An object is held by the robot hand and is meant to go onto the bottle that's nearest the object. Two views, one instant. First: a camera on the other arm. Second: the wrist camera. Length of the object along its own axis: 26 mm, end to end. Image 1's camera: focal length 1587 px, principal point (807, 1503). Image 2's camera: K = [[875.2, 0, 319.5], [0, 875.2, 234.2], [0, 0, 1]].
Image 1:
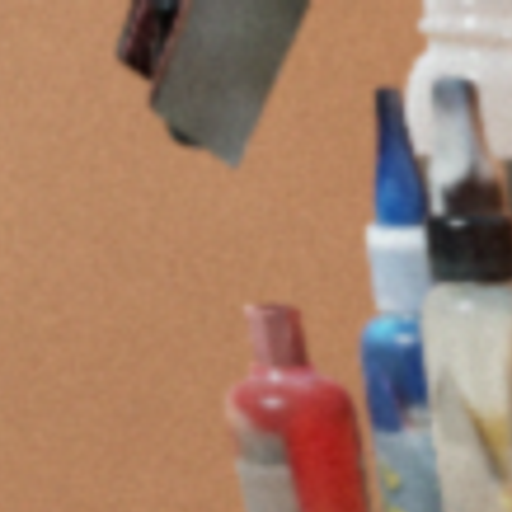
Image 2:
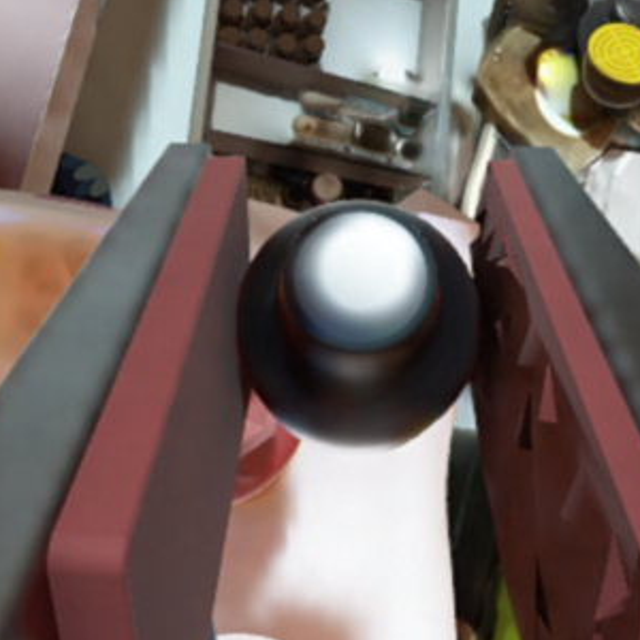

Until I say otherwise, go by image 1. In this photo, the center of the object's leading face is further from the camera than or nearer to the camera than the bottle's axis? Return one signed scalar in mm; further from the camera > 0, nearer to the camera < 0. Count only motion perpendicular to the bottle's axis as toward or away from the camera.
4

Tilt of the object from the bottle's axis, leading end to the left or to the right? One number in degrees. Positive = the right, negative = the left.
4

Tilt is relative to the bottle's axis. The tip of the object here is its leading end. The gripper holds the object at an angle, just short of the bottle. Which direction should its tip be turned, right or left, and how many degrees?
Left, 4 degrees

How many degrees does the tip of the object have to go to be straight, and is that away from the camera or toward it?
19°, toward the camera

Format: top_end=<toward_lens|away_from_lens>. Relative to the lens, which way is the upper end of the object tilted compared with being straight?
top_end=toward_lens
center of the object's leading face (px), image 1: (207, 130)
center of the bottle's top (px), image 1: (272, 308)
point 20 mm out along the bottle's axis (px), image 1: (255, 212)
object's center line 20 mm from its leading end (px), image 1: (181, 29)
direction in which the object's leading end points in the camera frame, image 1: [-0.02, 0.45, 0.89]
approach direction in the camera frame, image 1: [-0.01, 0.72, 0.69]
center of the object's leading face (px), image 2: (355, 347)
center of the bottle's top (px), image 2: (226, 401)
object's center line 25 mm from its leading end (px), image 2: (359, 287)
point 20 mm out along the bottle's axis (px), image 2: (259, 413)
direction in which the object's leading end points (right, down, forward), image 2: [0.03, 0.27, 0.96]
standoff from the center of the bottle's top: 36 mm
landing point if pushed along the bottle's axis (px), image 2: (268, 346)
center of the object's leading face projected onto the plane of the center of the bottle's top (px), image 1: (241, 307)

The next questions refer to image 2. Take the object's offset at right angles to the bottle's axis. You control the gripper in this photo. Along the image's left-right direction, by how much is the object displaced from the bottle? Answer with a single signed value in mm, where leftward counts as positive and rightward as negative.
-5 mm
